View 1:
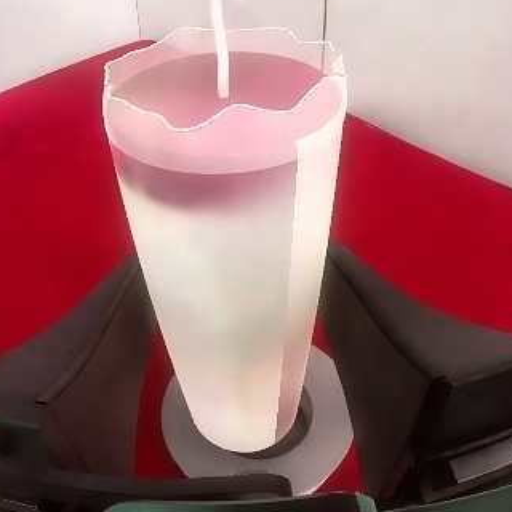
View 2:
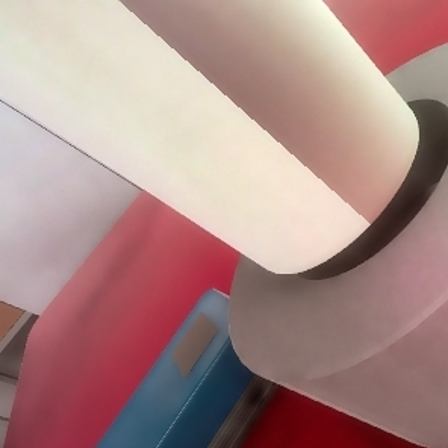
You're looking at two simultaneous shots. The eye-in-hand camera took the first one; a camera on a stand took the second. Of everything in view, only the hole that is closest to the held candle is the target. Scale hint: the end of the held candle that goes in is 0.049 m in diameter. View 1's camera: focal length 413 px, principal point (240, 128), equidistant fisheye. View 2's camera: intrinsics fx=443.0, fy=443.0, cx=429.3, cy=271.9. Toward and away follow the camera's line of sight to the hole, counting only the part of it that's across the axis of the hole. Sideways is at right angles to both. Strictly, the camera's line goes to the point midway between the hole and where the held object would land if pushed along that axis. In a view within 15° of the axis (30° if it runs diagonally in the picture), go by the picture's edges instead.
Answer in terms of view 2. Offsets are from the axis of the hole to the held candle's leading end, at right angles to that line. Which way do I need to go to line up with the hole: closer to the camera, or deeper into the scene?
Closer to the camera.

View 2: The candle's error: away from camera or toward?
Away from the camera.

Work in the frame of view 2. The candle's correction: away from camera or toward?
Toward the camera.

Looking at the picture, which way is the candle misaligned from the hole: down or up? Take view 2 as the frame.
Down
